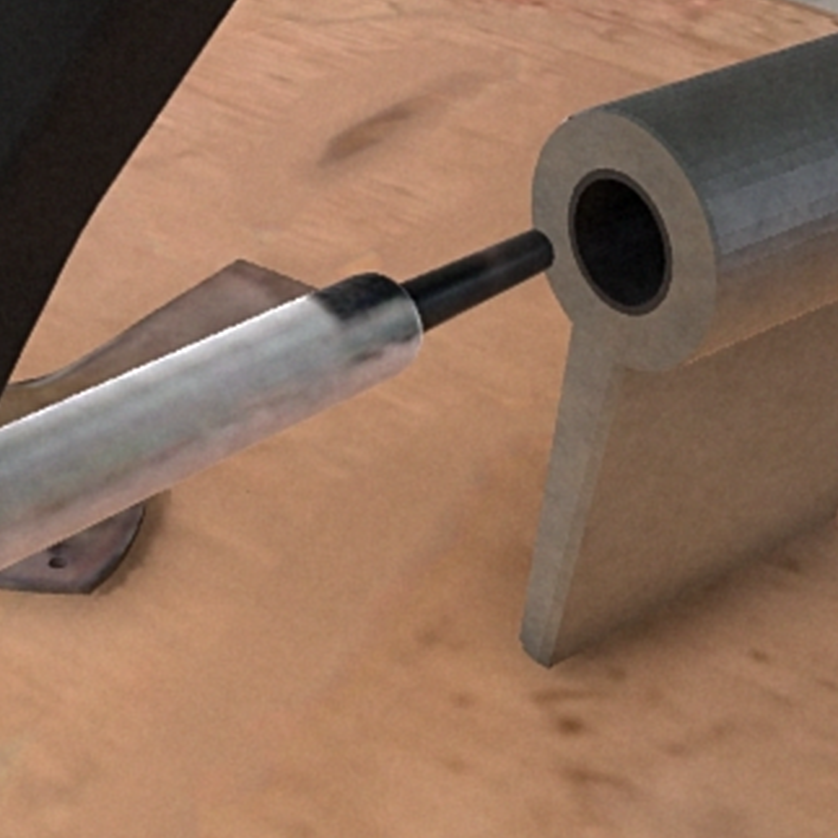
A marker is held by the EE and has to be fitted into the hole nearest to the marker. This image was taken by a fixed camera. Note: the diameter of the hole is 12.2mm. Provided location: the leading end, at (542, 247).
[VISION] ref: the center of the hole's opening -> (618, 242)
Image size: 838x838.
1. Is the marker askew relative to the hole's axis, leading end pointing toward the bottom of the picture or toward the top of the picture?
up

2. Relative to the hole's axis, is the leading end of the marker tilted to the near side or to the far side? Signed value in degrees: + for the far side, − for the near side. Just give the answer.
3

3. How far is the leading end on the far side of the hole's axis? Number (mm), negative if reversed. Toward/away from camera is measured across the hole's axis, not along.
2.1

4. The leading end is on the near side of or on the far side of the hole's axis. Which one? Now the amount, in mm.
far side, 2.1 mm

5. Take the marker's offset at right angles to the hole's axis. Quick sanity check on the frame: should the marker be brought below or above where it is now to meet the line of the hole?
Below

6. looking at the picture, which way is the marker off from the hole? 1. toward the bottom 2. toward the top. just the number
2

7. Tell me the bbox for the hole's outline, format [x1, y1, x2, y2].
[574, 178, 665, 306]

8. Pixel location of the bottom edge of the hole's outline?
(641, 305)

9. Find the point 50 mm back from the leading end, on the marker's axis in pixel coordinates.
(75, 463)

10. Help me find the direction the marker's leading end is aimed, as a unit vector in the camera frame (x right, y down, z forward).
[0.72, -0.30, 0.63]

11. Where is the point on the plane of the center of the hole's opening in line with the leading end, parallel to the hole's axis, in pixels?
(598, 228)

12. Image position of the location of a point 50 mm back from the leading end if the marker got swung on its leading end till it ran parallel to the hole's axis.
(43, 425)
